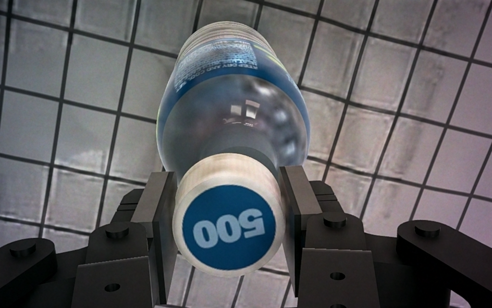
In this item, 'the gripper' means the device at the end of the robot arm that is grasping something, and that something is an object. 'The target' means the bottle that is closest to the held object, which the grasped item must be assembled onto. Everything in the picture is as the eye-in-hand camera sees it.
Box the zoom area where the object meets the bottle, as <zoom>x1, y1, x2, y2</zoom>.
<zoom>120, 108, 320, 308</zoom>
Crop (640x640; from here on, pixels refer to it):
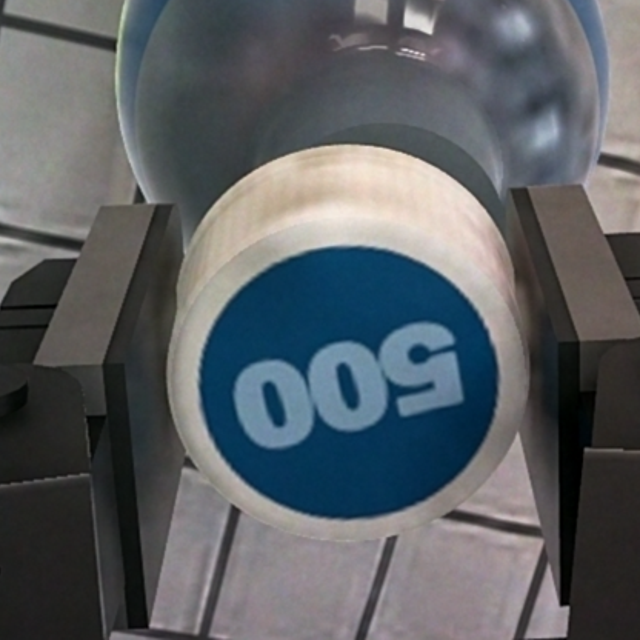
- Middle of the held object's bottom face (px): [347, 306]
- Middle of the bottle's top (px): [382, 241]
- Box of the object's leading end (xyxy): [176, 144, 516, 458]
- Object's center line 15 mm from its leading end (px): [349, 375]
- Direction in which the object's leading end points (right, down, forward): [-0.04, -0.30, 0.95]
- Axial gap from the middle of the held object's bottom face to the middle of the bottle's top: 14.9 mm
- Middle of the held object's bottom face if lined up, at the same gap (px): [390, 303]
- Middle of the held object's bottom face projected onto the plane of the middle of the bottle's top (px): [343, 243]
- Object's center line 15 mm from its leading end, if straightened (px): [352, 381]

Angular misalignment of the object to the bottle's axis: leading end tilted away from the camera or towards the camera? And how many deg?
Away, 2°
